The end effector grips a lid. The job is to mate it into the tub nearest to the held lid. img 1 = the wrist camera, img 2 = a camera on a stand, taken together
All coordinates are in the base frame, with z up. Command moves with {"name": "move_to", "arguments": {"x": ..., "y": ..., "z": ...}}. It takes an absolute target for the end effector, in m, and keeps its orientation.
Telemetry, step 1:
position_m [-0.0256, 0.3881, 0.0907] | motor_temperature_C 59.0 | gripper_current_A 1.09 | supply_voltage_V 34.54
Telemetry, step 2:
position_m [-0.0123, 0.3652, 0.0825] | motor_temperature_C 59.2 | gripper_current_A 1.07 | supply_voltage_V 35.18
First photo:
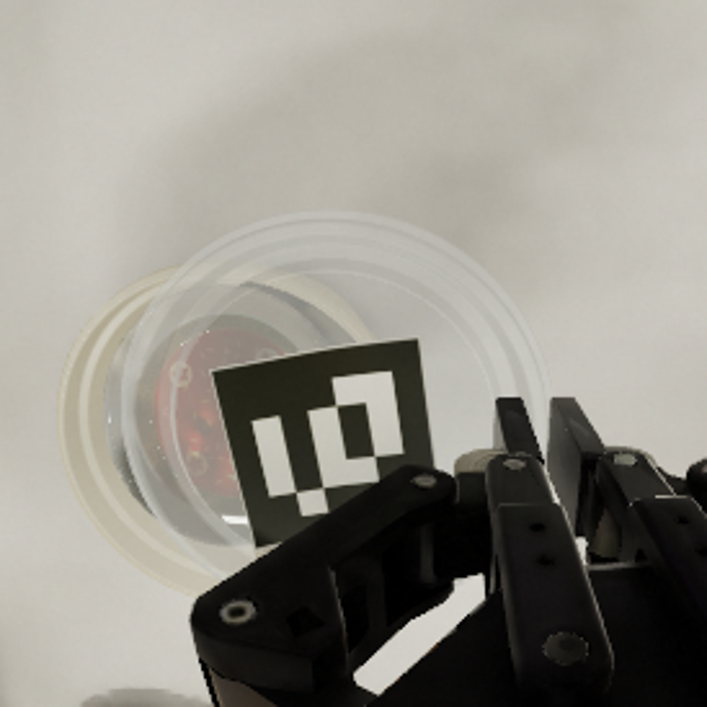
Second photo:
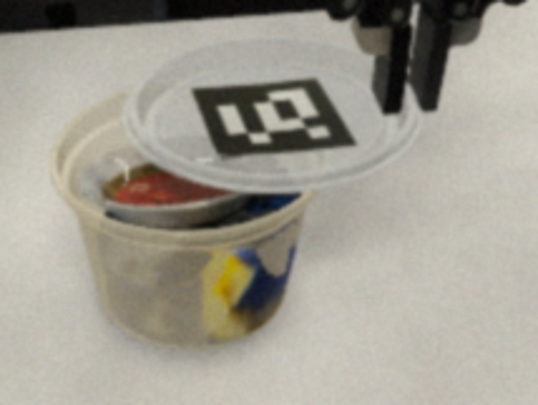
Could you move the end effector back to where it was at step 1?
{"name": "move_to", "arguments": {"x": -0.0256, "y": 0.3881, "z": 0.0907}}
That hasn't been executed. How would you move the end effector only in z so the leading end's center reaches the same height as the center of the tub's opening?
{"name": "move_to", "arguments": {"x": -0.0123, "y": 0.3652, "z": 0.0790}}
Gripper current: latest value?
1.07 A
